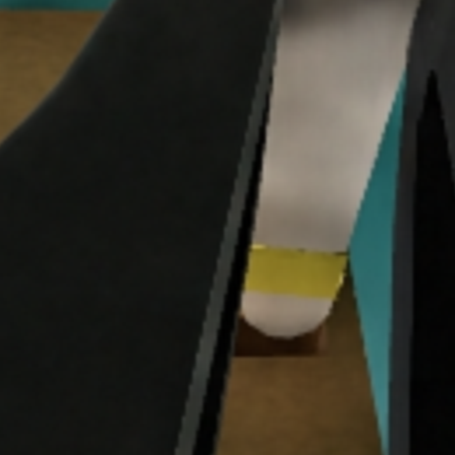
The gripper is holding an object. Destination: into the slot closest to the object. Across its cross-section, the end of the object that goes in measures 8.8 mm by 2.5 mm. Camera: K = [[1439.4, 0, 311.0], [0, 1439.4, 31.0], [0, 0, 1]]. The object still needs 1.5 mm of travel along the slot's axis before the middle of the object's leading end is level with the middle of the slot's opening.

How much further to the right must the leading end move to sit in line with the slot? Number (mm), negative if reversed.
-0.8
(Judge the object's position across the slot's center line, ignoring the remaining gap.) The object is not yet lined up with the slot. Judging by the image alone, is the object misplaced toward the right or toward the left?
Toward the right
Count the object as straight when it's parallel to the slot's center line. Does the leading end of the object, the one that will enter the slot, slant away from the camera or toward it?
away
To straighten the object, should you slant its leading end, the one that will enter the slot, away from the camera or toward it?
toward
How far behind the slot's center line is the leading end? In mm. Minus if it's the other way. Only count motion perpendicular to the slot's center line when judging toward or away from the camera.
0.1
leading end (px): (280, 326)
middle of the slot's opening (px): (270, 336)
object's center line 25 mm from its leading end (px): (302, 205)
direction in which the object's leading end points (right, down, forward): [-0.09, 0.56, 0.82]
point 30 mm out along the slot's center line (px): (308, 110)
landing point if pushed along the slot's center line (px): (279, 336)
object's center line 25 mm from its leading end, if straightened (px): (313, 141)
